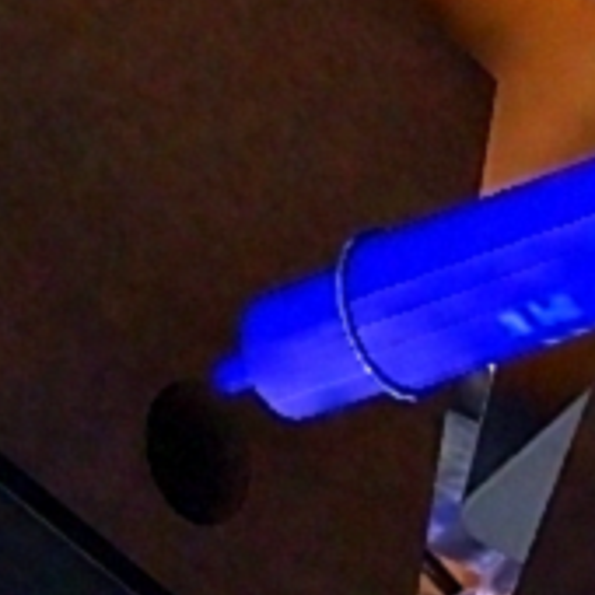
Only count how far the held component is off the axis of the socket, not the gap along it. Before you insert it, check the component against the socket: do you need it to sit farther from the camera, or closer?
Farther
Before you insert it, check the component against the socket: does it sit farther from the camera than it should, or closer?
Closer
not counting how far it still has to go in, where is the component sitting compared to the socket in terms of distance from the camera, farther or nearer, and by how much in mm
nearer, 3.4 mm
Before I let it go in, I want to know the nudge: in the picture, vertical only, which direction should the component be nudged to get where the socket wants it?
Down
